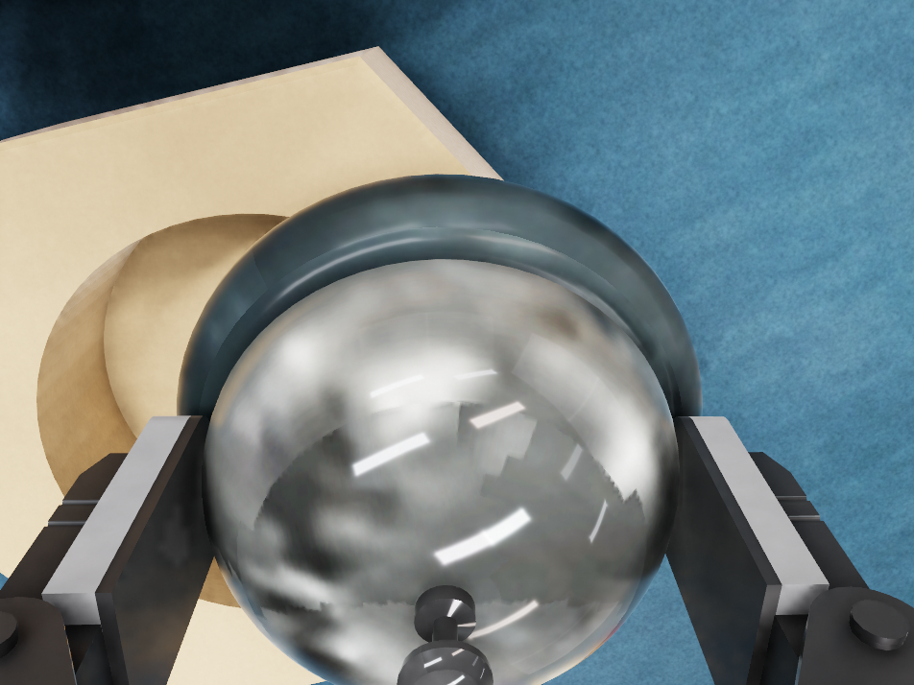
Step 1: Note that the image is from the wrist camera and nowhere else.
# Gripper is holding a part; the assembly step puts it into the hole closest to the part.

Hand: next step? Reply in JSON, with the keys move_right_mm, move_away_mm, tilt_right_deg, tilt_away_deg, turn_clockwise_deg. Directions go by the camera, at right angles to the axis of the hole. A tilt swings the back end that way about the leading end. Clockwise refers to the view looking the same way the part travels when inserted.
{"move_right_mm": -29.4, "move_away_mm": 19.9, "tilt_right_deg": -1, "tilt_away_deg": -4, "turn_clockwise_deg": 0}

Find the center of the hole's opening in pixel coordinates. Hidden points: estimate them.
(267, 430)

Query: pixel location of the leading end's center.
(444, 422)

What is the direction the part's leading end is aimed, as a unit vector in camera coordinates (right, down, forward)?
[-0.06, -0.41, 0.91]

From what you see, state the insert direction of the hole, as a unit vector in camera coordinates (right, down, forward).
[-0.06, -0.34, 0.94]

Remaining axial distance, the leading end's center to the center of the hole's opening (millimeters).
22.1 mm

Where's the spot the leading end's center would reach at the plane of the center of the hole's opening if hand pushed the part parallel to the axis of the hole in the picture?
(443, 367)

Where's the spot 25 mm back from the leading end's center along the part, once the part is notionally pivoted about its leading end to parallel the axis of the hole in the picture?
(445, 510)

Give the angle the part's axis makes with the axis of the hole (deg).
4
